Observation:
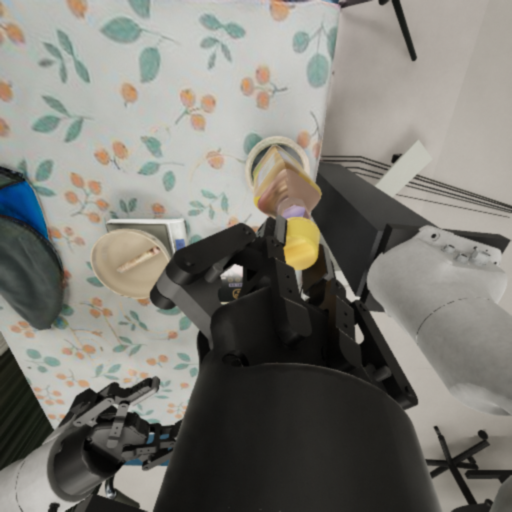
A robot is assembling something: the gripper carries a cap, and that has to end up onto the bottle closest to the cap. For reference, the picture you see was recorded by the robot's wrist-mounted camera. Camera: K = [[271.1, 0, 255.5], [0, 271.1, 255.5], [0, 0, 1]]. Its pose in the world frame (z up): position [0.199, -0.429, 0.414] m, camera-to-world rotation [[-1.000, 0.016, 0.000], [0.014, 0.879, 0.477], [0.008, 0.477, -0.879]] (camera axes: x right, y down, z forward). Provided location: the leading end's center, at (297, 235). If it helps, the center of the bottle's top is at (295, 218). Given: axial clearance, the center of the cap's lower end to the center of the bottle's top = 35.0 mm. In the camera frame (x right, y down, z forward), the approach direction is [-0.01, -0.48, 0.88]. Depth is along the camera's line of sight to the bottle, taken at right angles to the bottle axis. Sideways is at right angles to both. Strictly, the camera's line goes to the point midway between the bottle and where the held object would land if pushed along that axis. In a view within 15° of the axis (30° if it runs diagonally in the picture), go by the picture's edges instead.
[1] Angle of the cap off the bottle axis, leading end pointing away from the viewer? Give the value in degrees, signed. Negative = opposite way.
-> -6.6
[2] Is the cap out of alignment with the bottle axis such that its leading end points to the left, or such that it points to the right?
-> Right
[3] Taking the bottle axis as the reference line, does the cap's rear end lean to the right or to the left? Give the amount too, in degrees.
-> 15.2 deg left
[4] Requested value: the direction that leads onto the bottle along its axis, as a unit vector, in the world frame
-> [0.00, 0.00, -1.00]
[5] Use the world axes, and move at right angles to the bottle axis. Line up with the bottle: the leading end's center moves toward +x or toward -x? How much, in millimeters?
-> 2.9 mm -x
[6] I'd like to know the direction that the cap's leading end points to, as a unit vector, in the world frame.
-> [-0.20, -0.20, -0.96]
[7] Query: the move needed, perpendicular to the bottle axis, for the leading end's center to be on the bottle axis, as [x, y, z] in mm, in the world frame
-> [-2.9, -0.1, 0.0]
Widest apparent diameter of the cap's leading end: 45 px
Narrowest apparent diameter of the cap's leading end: 36 px
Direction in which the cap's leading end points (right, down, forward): [0.19, -0.64, 0.75]
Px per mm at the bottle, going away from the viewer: 1.1
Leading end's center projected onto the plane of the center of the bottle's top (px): (291, 218)
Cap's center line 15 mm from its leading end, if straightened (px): (300, 244)
